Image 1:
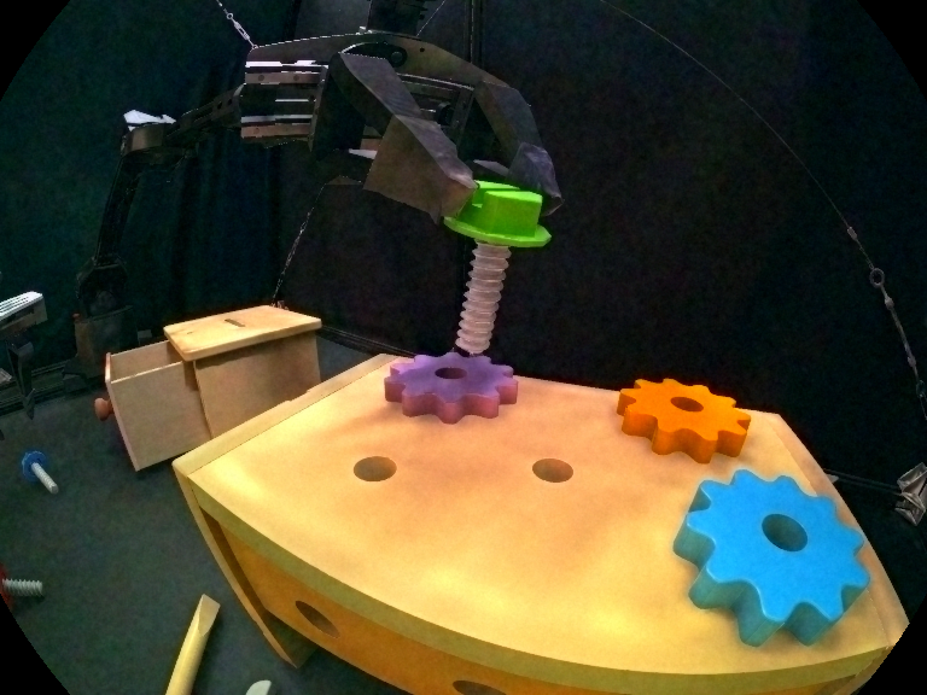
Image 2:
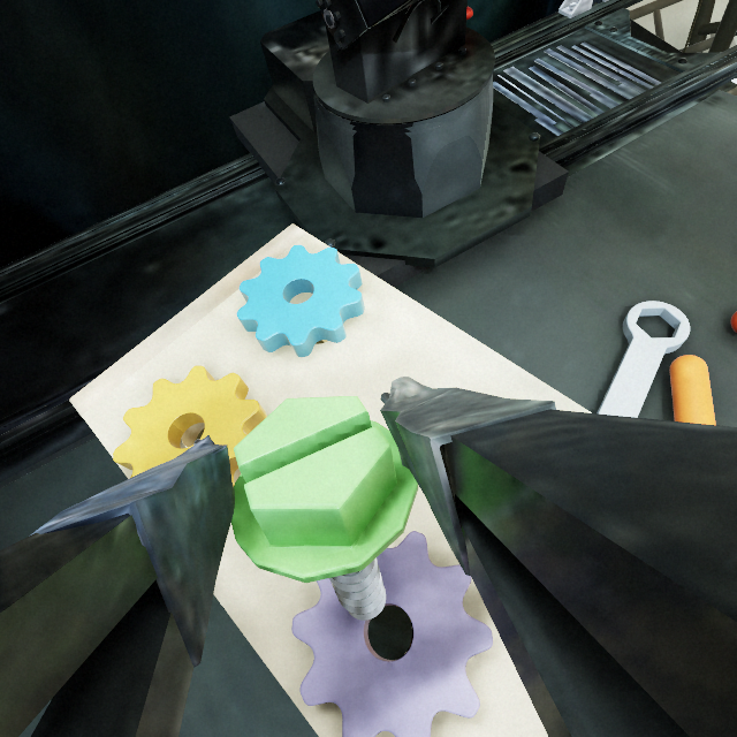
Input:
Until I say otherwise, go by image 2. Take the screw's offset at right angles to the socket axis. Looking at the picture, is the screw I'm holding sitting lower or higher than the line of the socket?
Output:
higher
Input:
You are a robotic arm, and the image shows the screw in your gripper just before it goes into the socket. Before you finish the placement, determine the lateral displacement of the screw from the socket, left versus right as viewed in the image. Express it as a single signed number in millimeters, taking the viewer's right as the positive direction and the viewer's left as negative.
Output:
-4 mm
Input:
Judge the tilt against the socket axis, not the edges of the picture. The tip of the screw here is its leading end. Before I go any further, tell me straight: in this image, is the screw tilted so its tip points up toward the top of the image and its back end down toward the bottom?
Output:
No
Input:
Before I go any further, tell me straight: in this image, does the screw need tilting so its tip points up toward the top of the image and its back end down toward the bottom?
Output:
Yes
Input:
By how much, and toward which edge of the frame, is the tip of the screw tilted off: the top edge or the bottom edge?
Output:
19° toward the bottom edge
